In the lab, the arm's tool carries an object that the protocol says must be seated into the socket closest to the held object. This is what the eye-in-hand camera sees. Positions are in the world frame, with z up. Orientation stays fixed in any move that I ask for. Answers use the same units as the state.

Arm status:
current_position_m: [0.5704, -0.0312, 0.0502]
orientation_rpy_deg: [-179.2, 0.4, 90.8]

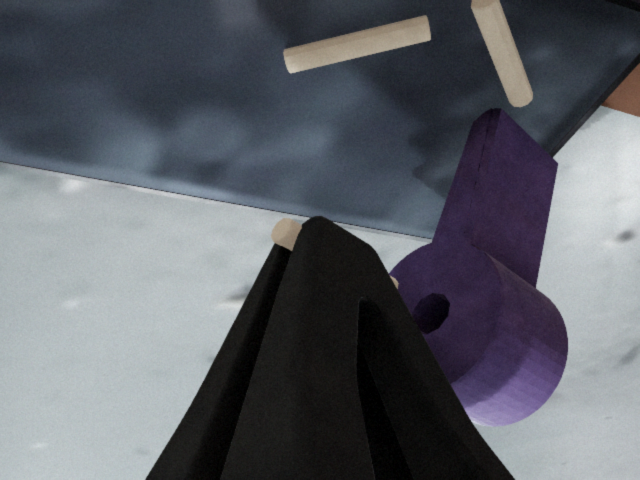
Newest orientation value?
[-179.2, 0.4, 90.8]
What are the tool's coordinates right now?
[0.5704, -0.0312, 0.0502]
